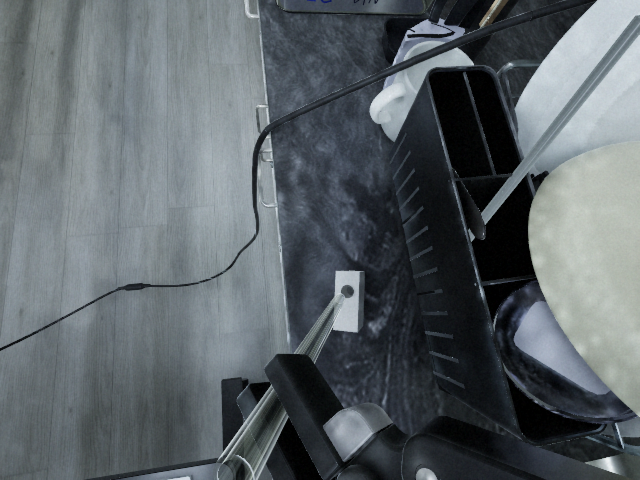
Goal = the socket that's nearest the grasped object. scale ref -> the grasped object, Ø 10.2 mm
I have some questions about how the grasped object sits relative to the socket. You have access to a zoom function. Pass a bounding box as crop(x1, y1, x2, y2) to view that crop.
crop(280, 240, 380, 340)
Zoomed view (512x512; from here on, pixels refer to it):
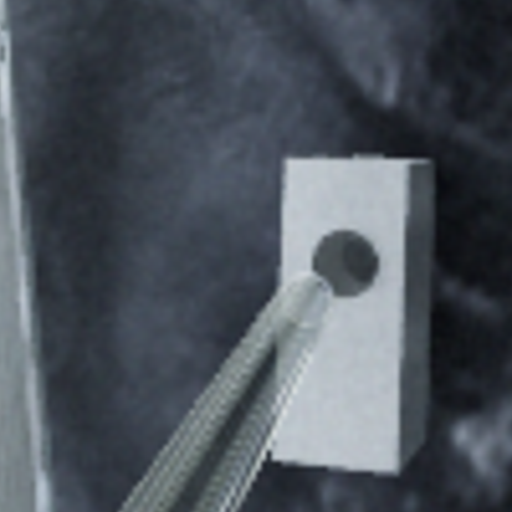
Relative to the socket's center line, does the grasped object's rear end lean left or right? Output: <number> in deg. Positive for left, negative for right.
-6
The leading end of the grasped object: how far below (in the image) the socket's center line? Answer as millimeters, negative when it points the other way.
6
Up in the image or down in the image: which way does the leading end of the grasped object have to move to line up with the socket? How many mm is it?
up, 6 mm
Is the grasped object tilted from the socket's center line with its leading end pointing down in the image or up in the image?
up
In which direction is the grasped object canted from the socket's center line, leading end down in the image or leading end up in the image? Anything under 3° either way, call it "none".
up
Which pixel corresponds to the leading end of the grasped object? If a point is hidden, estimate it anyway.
(307,299)
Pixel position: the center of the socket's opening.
(344,263)
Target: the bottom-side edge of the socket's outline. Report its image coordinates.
(345,298)
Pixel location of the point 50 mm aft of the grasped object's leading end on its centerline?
(267,365)
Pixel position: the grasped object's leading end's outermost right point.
(335,299)
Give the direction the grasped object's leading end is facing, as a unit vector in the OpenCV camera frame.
[0.18, 0.00, 0.98]
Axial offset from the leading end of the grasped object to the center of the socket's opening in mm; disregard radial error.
Unclear when looking along the axis: roughly 0 to 23 mm. A side view would settle it.
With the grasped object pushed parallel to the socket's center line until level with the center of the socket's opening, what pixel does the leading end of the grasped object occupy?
(319,294)
